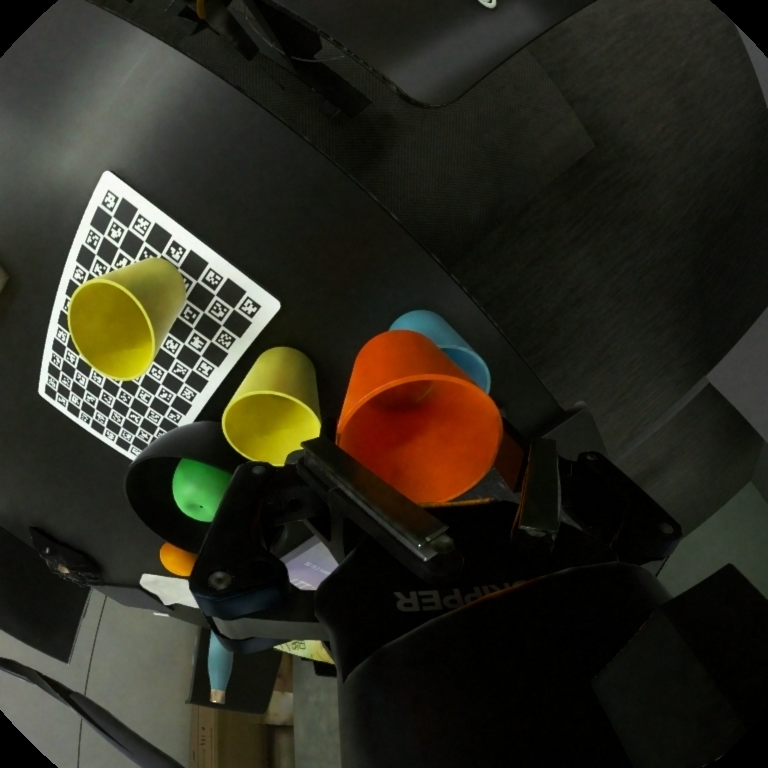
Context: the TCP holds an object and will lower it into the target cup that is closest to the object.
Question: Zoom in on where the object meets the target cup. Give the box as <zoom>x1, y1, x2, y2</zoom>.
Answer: <zoom>170, 250, 500, 580</zoom>
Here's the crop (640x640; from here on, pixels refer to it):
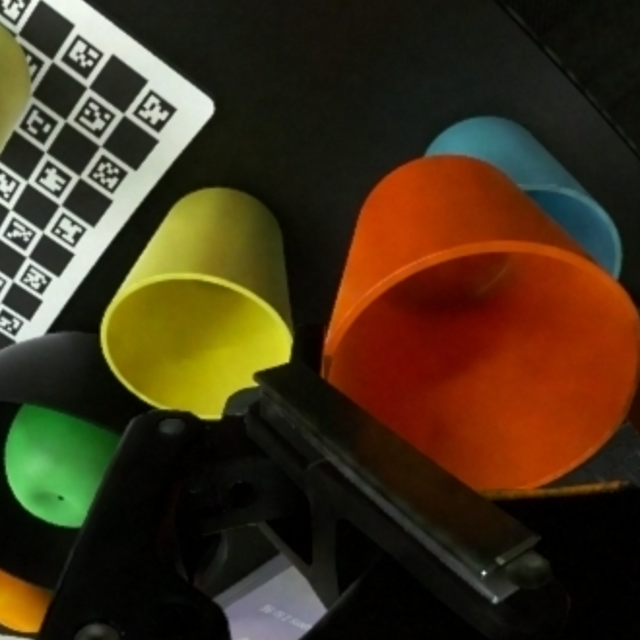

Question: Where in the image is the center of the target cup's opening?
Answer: [521, 277]

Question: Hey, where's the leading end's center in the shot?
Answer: [443, 234]

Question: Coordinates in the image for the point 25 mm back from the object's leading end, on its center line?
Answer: [454, 272]

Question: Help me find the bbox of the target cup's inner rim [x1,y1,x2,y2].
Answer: [421, 191, 614, 350]

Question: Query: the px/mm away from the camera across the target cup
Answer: 2.1

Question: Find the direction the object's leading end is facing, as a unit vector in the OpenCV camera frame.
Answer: [-0.09, -0.48, 0.87]

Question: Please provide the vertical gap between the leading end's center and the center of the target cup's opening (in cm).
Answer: 0.52

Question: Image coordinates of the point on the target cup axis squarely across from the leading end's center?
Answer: [524, 286]

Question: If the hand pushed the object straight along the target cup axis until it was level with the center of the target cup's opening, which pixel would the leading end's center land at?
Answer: [441, 226]

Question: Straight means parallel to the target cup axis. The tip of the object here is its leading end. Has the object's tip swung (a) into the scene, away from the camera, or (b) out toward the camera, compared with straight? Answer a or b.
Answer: a

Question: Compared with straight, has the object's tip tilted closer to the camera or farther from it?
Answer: Farther from the camera.

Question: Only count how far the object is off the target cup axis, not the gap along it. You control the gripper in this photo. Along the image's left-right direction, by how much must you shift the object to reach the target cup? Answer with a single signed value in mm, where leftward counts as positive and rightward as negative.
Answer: -21.3 mm

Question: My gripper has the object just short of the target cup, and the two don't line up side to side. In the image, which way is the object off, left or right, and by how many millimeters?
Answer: Left, 21.3 mm

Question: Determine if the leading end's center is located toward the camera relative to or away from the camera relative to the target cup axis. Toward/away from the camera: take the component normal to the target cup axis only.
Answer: Toward

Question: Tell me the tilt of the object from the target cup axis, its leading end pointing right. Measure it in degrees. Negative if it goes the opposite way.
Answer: -2
